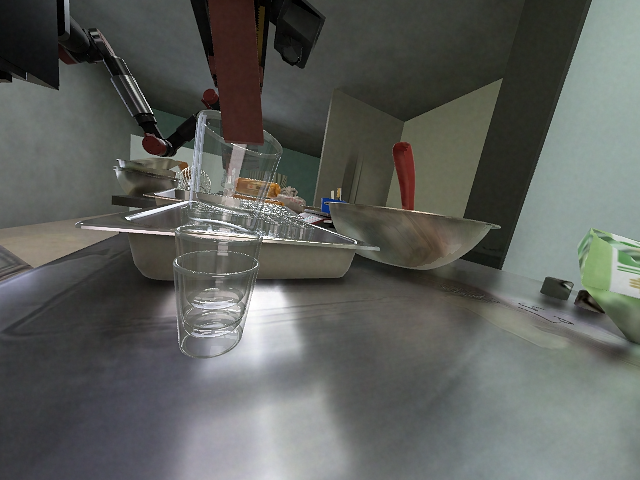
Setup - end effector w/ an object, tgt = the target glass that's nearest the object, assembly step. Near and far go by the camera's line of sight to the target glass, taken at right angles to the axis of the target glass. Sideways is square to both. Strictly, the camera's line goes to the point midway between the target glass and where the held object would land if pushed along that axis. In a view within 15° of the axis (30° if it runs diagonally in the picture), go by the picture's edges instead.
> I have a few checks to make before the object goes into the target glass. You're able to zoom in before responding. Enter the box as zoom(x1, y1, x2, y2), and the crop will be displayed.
zoom(140, 140, 290, 290)
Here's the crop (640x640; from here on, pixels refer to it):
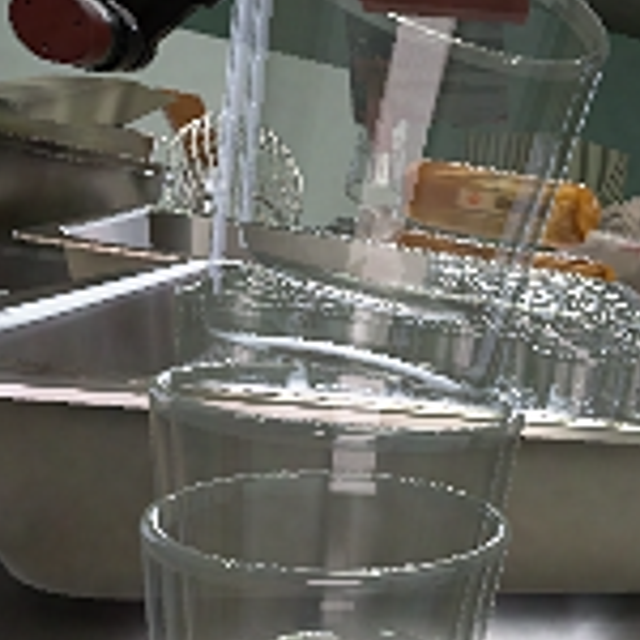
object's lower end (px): (353, 364)
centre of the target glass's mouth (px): (355, 392)
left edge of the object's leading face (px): (202, 332)
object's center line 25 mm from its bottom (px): (389, 208)
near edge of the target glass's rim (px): (352, 425)
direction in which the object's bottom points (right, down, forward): [-0.24, 0.97, 0.04]
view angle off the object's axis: 86°
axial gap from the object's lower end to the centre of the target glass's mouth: 4.3 mm
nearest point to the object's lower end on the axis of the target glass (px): (357, 365)
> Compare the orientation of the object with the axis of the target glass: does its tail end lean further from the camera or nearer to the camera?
further
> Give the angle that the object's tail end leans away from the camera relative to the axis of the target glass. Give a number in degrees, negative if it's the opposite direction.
4
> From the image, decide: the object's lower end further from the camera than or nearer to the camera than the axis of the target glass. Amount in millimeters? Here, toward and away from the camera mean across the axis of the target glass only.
Hard to tell from this view: probably between 2.0 mm nearer and 14.0 mm further. A closer look or another angle would help.
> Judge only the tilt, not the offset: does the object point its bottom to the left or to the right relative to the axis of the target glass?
left
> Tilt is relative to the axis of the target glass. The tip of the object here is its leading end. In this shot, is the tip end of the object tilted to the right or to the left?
It's tilted to the left.
